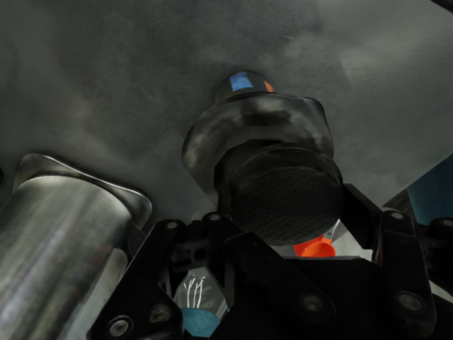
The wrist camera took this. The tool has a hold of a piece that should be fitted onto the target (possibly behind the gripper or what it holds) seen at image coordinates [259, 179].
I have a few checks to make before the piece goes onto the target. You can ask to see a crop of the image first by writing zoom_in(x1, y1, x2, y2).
zoom_in(170, 60, 390, 280)
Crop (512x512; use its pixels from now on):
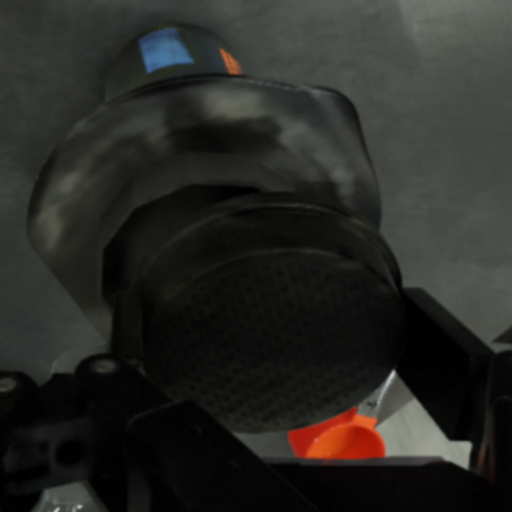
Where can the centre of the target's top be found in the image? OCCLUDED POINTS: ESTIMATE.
[207, 277]
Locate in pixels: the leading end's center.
[260, 305]
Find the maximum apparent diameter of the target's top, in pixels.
227 px
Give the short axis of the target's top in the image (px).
176 px
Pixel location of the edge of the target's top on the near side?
[183, 180]
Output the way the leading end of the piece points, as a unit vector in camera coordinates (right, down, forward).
[0.00, -0.62, 0.79]
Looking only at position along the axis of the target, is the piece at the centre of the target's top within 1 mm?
No
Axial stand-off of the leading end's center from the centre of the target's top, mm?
4.6 mm
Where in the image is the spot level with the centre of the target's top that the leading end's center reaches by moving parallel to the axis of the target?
[257, 294]
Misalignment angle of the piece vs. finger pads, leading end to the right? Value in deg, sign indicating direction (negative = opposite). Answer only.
0
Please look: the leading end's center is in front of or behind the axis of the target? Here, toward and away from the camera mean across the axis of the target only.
Behind
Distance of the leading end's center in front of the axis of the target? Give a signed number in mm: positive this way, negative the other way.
-10.1
